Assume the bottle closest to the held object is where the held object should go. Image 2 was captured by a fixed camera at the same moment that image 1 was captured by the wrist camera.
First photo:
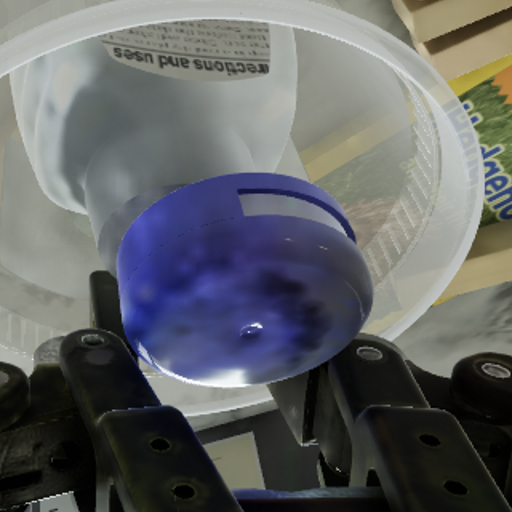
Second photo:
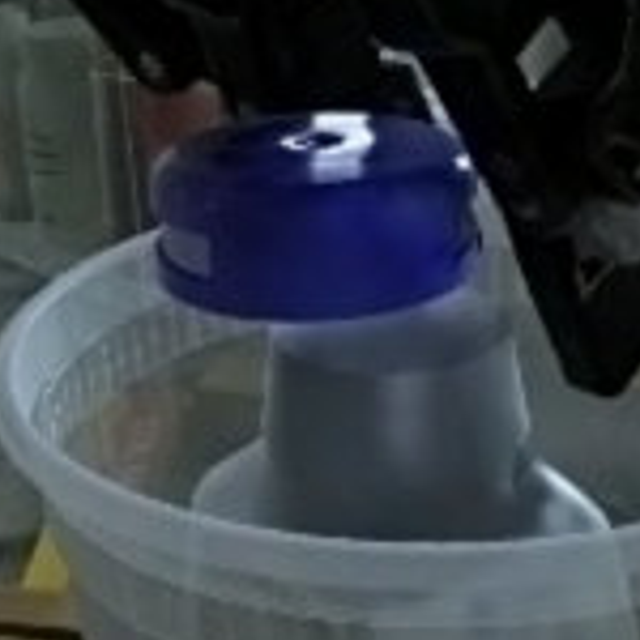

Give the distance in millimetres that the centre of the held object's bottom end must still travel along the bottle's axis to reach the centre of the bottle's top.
7.7 mm
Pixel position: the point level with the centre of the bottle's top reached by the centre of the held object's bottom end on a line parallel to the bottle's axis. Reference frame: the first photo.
(223, 224)
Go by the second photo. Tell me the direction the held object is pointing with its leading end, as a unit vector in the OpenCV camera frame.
[0.04, 0.94, 0.33]
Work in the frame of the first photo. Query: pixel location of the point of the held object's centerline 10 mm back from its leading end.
(243, 302)
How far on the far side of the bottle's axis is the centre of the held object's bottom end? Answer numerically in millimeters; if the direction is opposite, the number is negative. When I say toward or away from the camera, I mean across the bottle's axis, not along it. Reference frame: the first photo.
-2.8
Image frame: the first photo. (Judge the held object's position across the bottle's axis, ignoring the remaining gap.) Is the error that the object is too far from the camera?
No
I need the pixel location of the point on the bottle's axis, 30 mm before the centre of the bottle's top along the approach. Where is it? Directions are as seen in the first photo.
(205, 386)
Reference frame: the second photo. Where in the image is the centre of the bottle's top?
(390, 322)
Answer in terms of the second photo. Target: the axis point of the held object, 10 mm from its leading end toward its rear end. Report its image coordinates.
(314, 186)
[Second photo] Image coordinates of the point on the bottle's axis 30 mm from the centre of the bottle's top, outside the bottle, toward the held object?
(382, 89)
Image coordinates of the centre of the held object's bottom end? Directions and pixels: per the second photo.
(317, 263)
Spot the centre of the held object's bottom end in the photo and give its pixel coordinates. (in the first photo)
(231, 256)
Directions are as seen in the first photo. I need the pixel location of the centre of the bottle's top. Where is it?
(179, 243)
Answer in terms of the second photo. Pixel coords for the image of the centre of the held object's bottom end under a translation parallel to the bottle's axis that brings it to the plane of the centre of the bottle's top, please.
(320, 319)
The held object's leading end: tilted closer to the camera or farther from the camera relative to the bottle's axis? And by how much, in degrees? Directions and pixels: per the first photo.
1° closer
